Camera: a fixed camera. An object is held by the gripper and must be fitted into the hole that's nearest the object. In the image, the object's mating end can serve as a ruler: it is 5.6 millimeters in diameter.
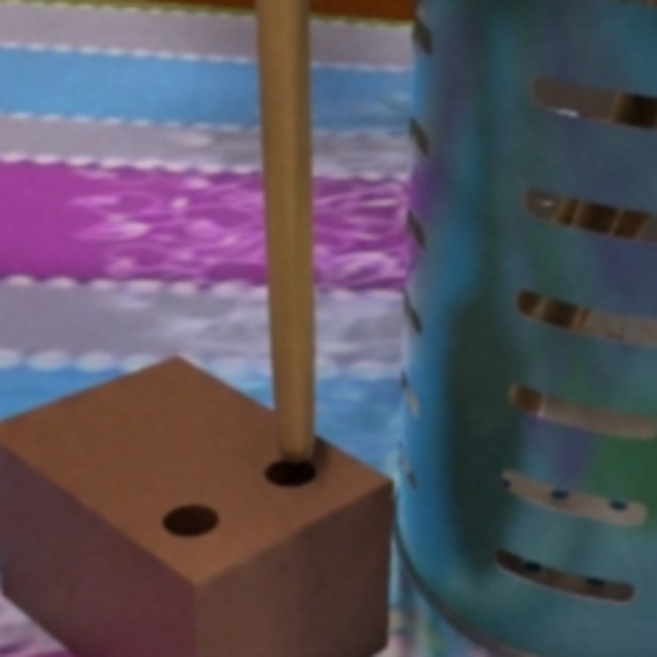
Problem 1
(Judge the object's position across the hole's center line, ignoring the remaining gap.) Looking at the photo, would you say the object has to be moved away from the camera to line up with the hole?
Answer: Yes
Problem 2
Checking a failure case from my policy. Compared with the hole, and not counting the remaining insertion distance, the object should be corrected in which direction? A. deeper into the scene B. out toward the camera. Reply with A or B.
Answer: A
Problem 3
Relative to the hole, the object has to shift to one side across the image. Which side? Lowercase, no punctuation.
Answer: left
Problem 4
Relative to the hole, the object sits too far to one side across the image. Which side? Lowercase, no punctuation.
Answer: right
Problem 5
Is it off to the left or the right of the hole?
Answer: right
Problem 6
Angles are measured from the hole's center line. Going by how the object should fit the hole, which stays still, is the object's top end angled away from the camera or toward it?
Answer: The top end is angled 13 degrees away from the camera.
